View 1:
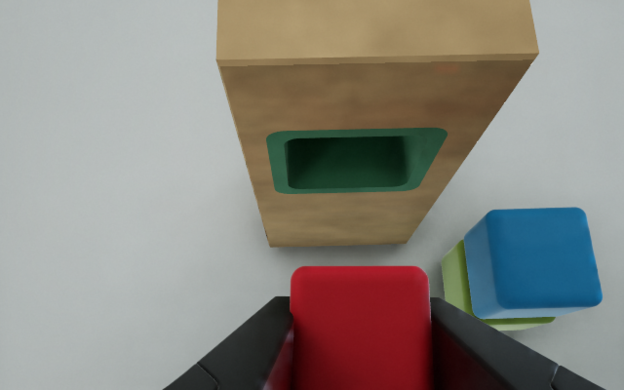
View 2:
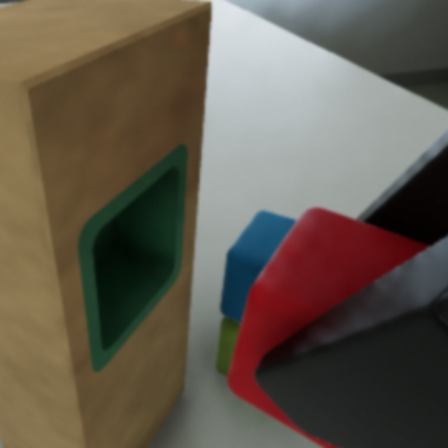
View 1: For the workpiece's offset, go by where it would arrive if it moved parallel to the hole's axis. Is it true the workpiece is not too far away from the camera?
Yes
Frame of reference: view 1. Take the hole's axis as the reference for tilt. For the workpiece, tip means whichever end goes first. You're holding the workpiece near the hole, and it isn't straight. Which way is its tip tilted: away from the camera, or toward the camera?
toward
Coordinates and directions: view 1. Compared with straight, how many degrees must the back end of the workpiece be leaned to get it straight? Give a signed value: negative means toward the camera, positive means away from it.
-3°
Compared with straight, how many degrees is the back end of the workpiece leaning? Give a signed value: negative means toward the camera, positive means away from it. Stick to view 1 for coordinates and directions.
+3°
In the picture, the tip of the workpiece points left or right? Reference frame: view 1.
right
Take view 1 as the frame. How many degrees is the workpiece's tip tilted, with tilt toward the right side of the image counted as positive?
2°
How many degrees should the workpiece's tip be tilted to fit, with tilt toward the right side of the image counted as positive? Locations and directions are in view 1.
-2°
